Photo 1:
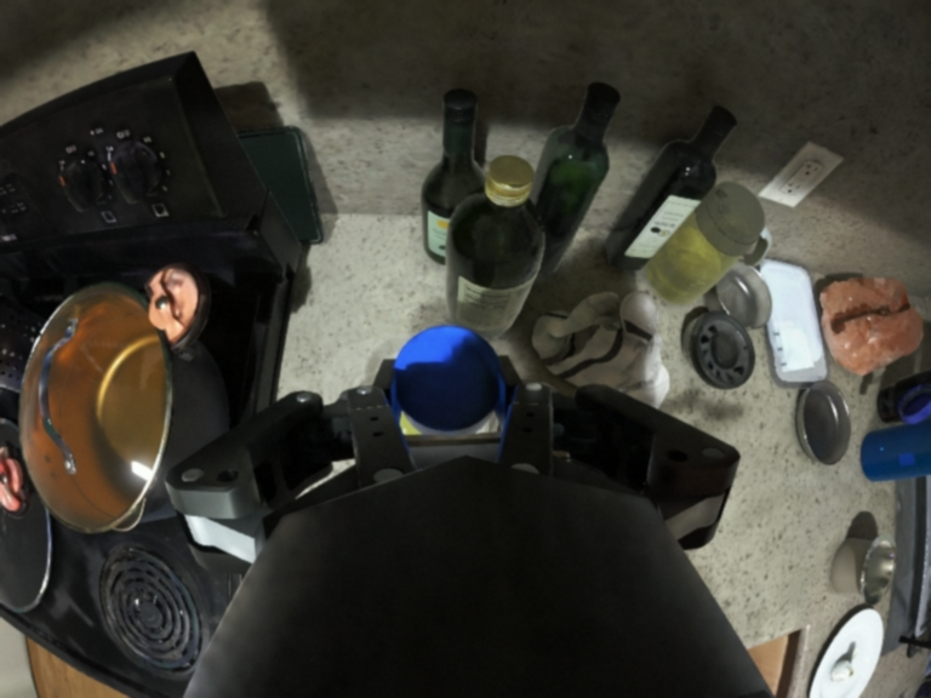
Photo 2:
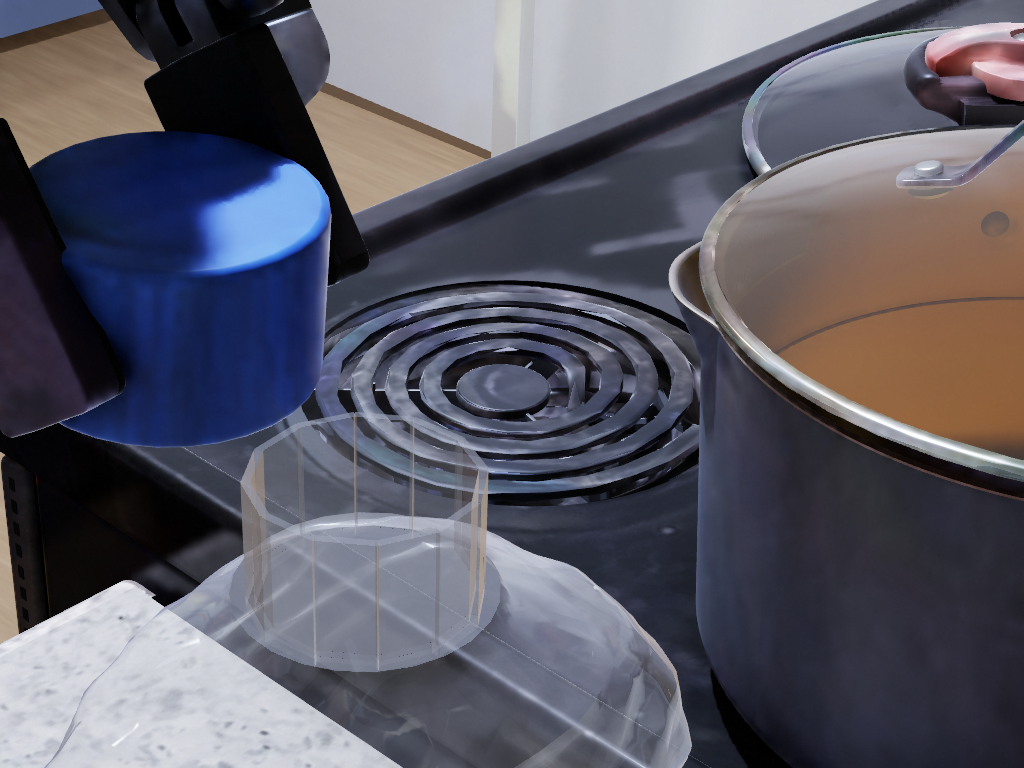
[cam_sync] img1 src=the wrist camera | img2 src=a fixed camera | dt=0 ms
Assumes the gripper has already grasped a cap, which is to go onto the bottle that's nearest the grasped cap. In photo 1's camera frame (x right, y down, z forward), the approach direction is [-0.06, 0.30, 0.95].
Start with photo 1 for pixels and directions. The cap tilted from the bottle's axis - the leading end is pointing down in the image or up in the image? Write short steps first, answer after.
Leading end at [448, 393]
20 mm back along its center line: [448, 380]
If it were straight, that would be at [448, 383]
The difference has a component of 3.5 px up in the image
At about 2.52 px/mm, that's 3.5 / 2.52 = 1.4 mm
Its rear end leans asin(1.4 / 20) = 4° that way, so its leading end points down in the image
=> down

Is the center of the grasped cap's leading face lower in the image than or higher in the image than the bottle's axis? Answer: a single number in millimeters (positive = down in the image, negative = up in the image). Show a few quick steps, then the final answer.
Leading end at [448, 393], bottle at [400, 372]
Gap along the axis ≈ 22.2 mm
Pushed straight on, it lands at [447, 402]
Its miss has a component of 29.4 px down in the image
Scale that way ≈ 2.0 px/mm
Offset = 29.4 / 2.0 = 14.7 mm
=> 14.7

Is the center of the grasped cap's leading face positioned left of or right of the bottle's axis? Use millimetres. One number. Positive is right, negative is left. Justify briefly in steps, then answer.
Leading end at [448, 393], bottle at [400, 372]
Gap along the axis ≈ 22.2 mm
Pushed straight on, it lands at [447, 402]
Its miss has a component of 47.8 px right
Scale that way ≈ 2.04 px/mm
Offset = 47.8 / 2.04 = 23.4 mm
=> 23.4

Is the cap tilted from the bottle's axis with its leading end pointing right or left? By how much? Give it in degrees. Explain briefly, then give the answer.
Leading end at [448, 393]
20 mm back along its center line: [448, 380]
If it were straight, that would be at [448, 383]
The difference has a component of 0.6 px left
At about 2.58 px/mm, that's 0.6 / 2.58 = 0.2 mm
Its rear end leans asin(0.2 / 20) = 1° that way, so its leading end points right
=> right, 1°
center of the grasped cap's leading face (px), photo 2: [169, 366]
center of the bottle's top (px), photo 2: [365, 475]
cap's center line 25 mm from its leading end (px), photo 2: [169, 205]
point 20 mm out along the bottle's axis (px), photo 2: [365, 357]
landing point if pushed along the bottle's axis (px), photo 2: [177, 500]

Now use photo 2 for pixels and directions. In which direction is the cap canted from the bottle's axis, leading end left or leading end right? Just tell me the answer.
left

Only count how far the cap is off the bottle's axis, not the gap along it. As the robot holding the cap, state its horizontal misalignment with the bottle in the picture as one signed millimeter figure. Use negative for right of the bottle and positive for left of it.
+27.2 mm
